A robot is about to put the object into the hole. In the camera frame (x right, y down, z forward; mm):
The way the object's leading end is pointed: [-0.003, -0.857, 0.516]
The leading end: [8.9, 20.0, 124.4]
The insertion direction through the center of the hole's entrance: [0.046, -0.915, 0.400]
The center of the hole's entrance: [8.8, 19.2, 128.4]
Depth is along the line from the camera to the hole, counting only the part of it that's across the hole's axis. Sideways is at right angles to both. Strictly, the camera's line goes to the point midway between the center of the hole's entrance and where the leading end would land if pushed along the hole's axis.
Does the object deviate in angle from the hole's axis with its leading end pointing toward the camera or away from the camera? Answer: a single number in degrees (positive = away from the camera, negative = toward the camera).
7
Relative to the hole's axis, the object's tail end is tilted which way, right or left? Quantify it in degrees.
Right, 3°
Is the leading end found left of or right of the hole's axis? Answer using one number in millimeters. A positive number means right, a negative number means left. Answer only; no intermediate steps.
0.4
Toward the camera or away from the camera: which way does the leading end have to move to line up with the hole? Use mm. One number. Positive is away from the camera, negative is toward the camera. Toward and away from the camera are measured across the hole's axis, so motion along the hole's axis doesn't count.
3.3
